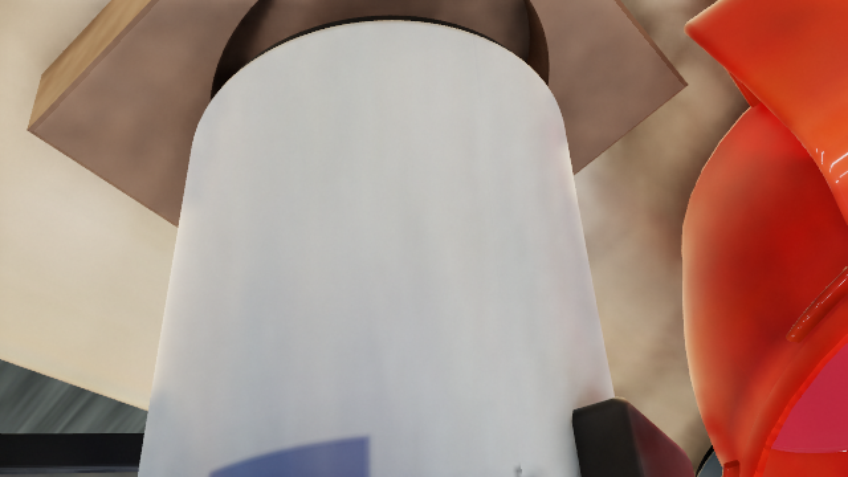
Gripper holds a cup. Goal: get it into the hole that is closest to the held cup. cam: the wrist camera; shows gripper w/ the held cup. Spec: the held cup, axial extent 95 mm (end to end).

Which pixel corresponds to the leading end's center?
(378, 152)

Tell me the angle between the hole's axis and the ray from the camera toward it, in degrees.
31.5°

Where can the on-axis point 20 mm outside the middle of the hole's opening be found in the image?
(400, 160)

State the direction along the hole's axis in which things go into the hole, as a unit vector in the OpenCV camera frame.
[-0.19, -0.61, 0.77]

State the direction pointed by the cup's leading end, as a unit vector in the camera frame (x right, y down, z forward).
[-0.05, -0.79, 0.61]

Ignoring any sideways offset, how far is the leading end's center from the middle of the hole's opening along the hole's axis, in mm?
17 mm

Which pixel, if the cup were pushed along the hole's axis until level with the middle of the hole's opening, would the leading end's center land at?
(365, 106)

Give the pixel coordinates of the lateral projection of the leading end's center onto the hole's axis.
(397, 151)

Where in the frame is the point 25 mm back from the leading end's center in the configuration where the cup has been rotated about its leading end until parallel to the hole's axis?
(401, 233)

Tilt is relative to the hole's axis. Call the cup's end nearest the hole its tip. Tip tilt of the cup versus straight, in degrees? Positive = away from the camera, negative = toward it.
-12.1°

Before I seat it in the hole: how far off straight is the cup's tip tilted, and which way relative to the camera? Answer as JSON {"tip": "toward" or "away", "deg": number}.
{"tip": "toward", "deg": 12.1}

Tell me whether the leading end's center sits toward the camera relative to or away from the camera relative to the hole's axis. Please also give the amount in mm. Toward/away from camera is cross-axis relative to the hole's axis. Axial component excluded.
toward, 1 mm

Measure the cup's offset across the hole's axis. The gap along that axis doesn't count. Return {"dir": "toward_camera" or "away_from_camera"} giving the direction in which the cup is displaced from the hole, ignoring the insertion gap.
{"dir": "toward_camera"}

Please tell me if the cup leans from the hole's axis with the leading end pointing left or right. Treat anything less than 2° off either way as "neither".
right

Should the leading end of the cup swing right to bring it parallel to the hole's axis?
no
